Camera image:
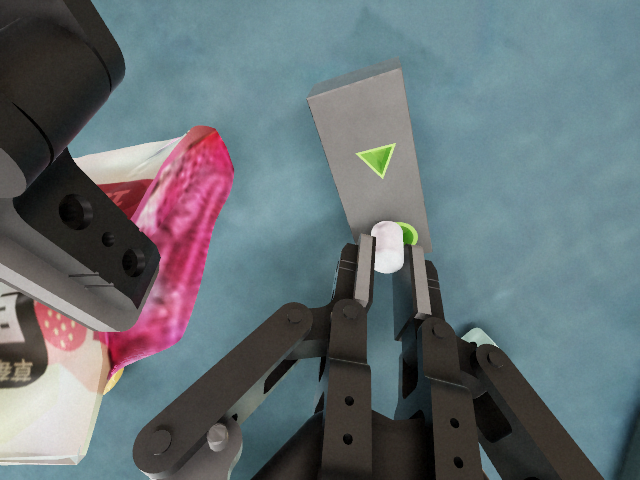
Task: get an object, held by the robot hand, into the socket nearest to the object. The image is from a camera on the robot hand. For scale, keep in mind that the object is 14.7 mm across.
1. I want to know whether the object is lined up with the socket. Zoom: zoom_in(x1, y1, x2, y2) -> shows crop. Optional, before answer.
zoom_in(320, 170, 420, 270)
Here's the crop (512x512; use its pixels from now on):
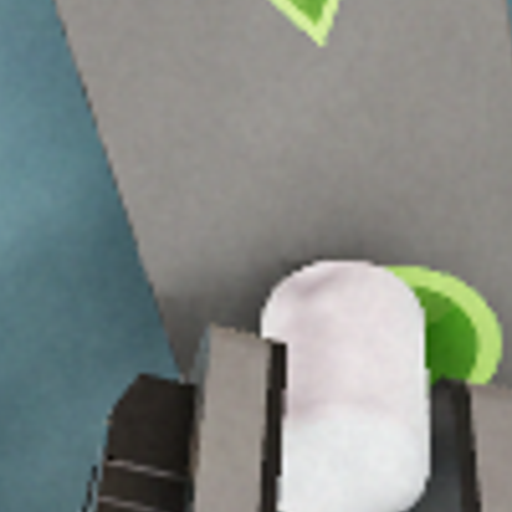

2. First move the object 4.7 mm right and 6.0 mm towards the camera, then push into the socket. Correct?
Not yet. That move goes the wrong way. Tilt the object's rear end 2 degrees right and 4 degrees towards the camera, pivoting on its leading end. Move the object 4.7 mm right and 6.0 mm away from the camera. Then slide it straight in.
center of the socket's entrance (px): (395, 350)
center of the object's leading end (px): (342, 315)
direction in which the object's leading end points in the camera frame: [0.16, -0.67, 0.73]
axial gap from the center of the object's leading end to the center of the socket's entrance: 2.0 mm
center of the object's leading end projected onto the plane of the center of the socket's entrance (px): (341, 303)
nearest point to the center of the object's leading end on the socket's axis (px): (396, 363)
